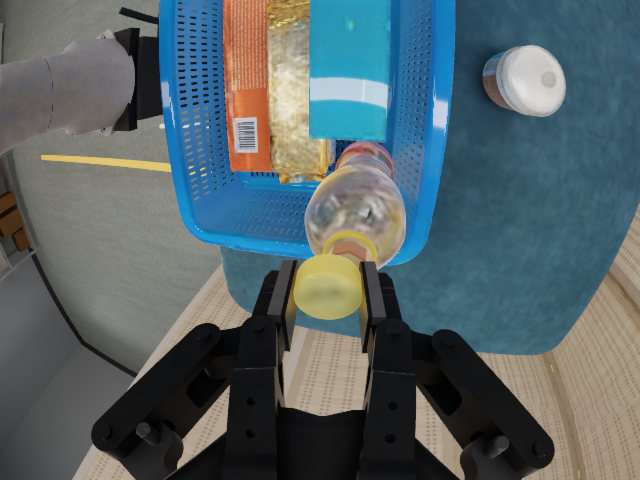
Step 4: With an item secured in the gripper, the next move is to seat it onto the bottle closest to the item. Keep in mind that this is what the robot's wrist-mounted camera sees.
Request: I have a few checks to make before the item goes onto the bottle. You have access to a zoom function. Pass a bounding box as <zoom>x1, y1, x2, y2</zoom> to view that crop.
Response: <zoom>290, 200, 420, 330</zoom>
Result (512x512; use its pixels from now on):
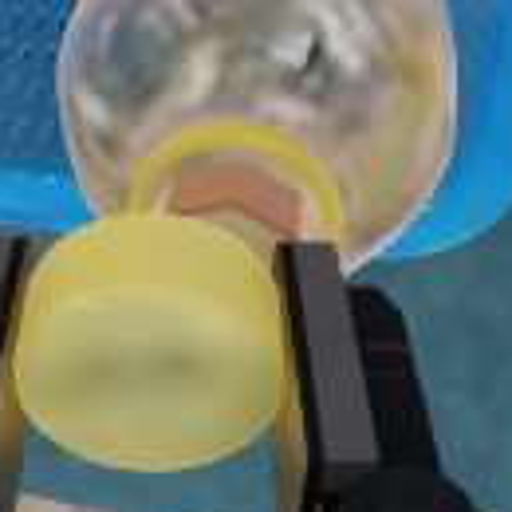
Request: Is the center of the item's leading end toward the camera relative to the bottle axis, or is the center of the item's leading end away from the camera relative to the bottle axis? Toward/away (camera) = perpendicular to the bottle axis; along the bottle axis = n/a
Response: Toward
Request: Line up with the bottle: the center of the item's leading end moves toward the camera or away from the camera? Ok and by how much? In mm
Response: 5 mm away
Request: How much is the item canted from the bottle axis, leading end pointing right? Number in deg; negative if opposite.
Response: -8.2
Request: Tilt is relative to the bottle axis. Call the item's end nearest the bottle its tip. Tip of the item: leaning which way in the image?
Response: Left
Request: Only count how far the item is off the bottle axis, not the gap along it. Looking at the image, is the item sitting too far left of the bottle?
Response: Yes
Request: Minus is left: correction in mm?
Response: 7 mm
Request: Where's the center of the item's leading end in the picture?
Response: [153, 305]
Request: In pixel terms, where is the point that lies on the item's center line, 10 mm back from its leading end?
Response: [149, 368]
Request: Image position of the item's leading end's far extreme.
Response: [134, 387]
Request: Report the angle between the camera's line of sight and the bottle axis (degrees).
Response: 36.9
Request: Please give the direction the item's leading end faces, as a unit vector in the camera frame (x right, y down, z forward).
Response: [0.07, -0.59, 0.80]
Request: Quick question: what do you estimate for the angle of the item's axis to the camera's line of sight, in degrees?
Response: 44.0
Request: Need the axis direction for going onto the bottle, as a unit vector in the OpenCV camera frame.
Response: [0.20, -0.50, 0.84]
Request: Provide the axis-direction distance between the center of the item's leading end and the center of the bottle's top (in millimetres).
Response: 15
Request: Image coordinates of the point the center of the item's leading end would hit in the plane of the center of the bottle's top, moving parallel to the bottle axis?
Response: [173, 232]
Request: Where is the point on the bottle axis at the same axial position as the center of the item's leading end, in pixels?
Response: [207, 352]
